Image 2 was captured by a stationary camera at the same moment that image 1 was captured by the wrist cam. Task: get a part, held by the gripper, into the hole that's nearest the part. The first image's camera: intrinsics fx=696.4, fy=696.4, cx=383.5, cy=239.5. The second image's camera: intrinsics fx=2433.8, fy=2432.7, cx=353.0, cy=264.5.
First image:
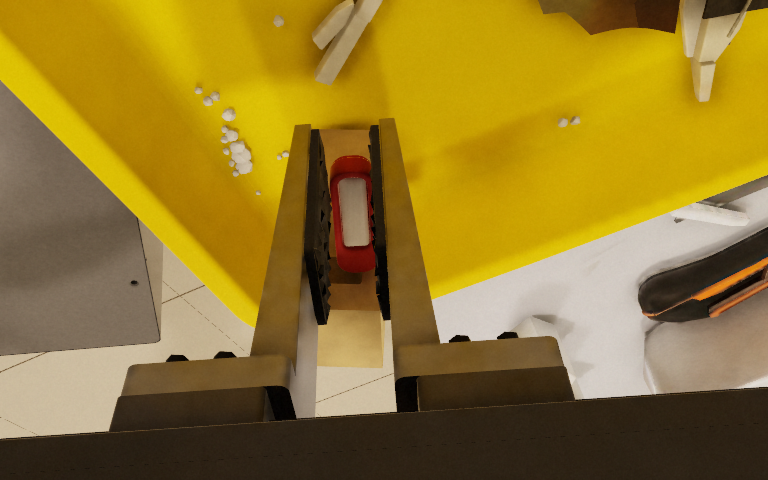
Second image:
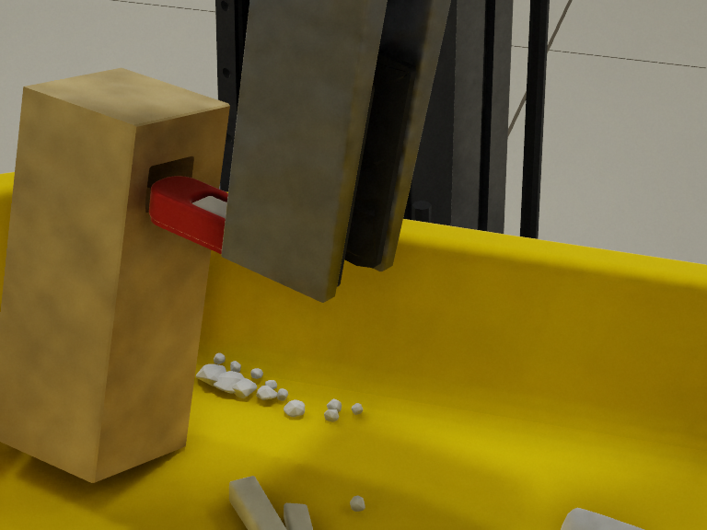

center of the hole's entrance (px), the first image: (337,270)
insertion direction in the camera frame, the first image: [0.02, 0.66, 0.75]
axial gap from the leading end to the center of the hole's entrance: 2 mm
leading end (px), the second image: (158,194)
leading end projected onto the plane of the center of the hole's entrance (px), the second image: (149,191)
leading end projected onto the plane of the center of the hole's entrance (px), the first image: (359,269)
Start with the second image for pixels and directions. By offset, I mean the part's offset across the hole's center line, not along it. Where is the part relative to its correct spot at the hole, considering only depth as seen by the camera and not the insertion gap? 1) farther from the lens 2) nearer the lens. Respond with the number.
2
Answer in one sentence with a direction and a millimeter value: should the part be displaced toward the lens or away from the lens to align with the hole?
It should be displaced 6 mm away from the lens.
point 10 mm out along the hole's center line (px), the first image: (335,248)
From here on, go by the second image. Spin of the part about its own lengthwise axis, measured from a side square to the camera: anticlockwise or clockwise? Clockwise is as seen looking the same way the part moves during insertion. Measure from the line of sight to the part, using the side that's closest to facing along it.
anticlockwise
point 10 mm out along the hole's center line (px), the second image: (206,197)
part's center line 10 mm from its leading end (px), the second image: (196,211)
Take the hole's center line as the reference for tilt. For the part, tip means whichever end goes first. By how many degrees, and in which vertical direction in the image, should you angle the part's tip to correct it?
3° down
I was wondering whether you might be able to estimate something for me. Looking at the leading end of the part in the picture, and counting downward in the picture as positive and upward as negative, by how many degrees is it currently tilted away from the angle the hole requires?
-3°
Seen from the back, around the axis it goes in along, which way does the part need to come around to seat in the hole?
Clockwise
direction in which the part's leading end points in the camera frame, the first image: [0.03, 0.70, 0.71]
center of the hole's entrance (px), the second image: (169,184)
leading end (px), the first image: (358,264)
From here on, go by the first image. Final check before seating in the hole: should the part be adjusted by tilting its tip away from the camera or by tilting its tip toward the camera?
It should be adjusted by tilting its tip 3° away from the camera.
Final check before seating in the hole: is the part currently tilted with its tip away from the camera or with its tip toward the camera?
It is tilted with its tip 3° toward the camera.
